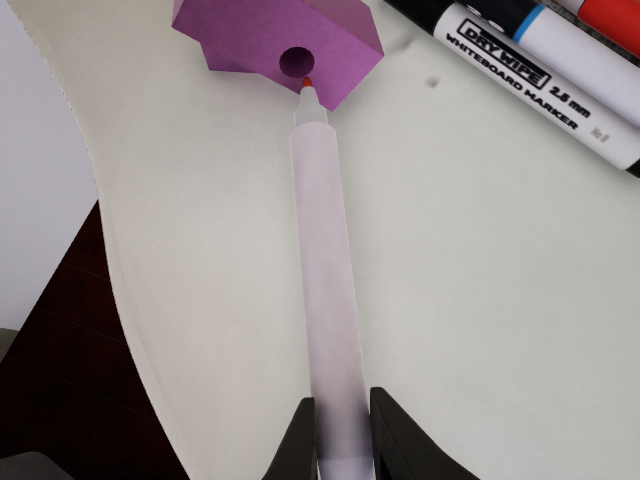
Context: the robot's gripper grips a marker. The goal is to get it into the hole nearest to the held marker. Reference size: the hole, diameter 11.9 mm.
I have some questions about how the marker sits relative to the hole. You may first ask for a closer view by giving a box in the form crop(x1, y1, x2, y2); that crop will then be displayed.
crop(210, 0, 390, 180)
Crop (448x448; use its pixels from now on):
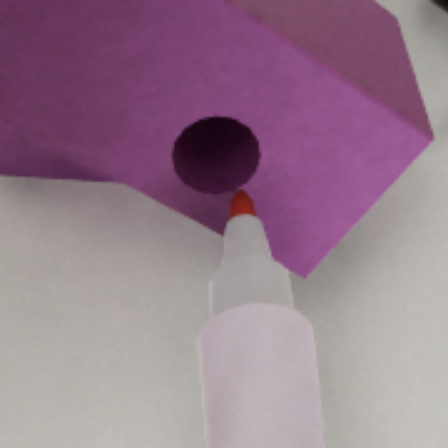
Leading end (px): [240, 191]
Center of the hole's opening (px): [216, 156]
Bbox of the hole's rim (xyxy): [172, 116, 259, 193]
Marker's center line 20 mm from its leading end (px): [252, 314]
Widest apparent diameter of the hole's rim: 89 px
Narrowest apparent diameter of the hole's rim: 77 px
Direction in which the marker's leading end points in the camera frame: [-0.09, -0.93, 0.34]
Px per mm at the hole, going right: 7.4
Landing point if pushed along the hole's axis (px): [238, 179]

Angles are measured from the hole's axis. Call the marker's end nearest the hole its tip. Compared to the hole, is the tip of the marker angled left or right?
Right.

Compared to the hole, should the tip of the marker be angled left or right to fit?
Left.

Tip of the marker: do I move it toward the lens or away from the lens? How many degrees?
Away from the lens, 11°

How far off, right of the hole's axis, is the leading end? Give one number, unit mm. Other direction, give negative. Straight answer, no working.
+2.6

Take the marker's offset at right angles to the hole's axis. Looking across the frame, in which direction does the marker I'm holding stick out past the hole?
To the right.

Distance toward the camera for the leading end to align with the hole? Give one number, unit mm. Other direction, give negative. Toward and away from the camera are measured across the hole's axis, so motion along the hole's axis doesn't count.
+4.1
